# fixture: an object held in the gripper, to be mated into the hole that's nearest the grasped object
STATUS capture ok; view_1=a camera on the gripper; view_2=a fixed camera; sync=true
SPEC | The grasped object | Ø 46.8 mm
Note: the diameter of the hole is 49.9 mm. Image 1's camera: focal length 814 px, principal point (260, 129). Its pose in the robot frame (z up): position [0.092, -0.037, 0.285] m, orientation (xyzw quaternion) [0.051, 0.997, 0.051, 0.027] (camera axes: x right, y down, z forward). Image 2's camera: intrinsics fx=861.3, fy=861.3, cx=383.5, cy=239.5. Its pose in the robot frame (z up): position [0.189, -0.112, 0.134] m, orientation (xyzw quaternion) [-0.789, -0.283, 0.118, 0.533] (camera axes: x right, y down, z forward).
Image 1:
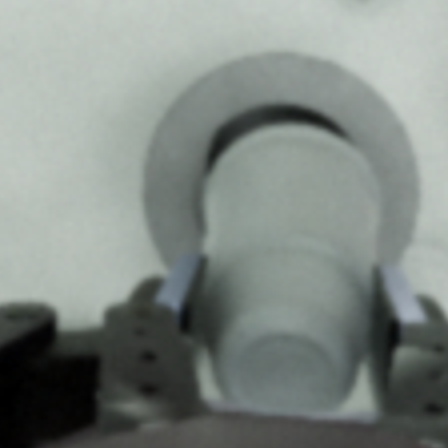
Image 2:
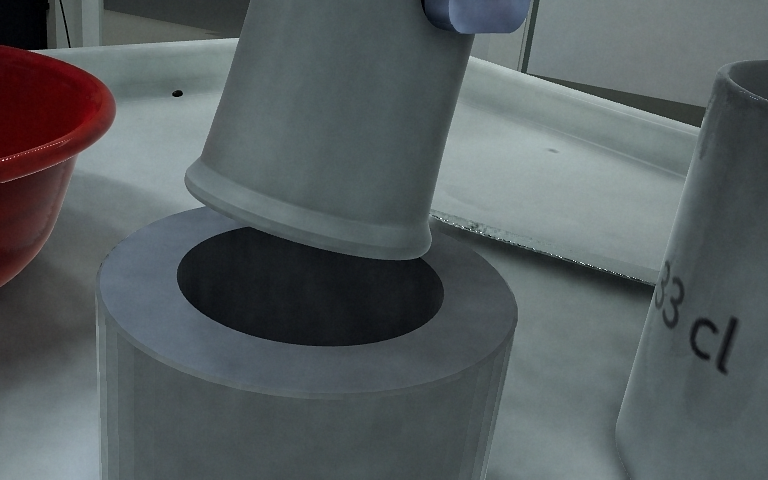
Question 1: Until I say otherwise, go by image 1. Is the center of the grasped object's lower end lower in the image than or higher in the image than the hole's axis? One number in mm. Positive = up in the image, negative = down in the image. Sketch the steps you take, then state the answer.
Leading end at (291, 204), hole at (279, 193)
Gap along the axis ≈ 11.1 mm
Pushed straight in, it lands at (292, 197)
Its miss has a component of 3.2 px down in the image
Scale that way ≈ 3.56 px/mm
Offset = 3.2 / 3.56 = 0.9 mm
Answer: -0.9

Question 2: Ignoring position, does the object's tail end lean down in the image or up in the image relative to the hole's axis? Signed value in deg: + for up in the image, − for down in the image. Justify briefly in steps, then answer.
Leading end at (291, 204)
50 mm back along its center line: (286, 311)
If it were straight, that would be at (289, 253)
The difference has a component of 60.9 px down in the image
At about 4.75 px/mm, that's 60.9 / 4.75 = 12.8 mm
Its tail end leans asin(12.8 / 50) = 15° that way, so its leading end points up in the image
Answer: -15

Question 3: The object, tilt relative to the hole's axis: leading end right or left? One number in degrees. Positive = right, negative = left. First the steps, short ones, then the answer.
Leading end at (291, 204)
50 mm back along its center line: (286, 311)
If it were straight, that would be at (289, 253)
The difference has a component of 2.8 px left
At about 4.83 px/mm, that's 2.8 / 4.83 = 0.6 mm
Its tail end leans asin(0.6 / 50) = 1° that way, so its leading end points right
Answer: 1
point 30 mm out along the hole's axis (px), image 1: (276, 216)
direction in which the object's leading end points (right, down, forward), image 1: [0.06, -0.36, 0.93]
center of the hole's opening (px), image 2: (312, 276)
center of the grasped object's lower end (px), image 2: (308, 215)
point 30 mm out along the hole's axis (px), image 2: (326, 123)
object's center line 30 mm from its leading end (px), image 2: (353, 57)
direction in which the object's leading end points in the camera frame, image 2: [-0.29, 0.93, 0.21]
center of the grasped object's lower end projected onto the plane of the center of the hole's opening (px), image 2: (303, 268)
